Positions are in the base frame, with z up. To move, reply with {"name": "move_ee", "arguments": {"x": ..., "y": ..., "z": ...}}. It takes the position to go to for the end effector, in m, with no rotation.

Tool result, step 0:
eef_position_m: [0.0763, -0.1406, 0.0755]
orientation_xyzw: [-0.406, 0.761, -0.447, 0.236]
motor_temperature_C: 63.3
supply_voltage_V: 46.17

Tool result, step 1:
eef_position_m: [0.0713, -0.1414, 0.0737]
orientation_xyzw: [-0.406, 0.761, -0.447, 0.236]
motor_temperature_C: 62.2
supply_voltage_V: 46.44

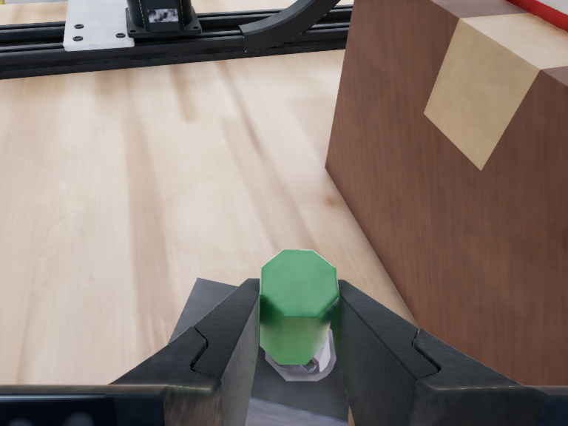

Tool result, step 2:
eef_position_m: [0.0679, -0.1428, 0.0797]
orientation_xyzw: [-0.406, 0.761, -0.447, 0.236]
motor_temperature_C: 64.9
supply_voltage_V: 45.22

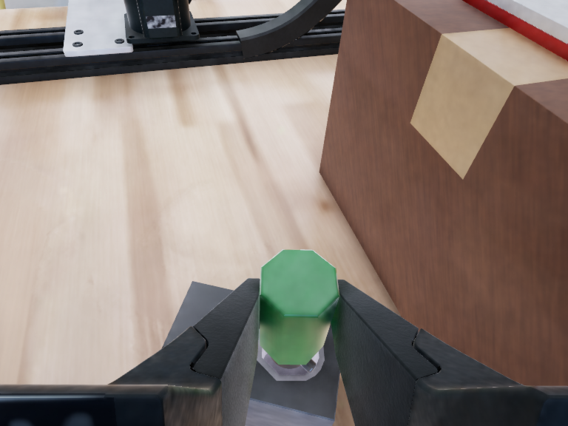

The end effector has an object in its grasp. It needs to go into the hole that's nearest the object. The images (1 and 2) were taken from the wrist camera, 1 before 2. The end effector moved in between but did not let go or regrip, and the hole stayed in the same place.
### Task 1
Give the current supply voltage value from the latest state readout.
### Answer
45.22 V

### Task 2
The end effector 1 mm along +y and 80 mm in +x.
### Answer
{"name": "move_ee", "arguments": {"x": 0.1479, "y": -0.1418, "z": 0.0797}}
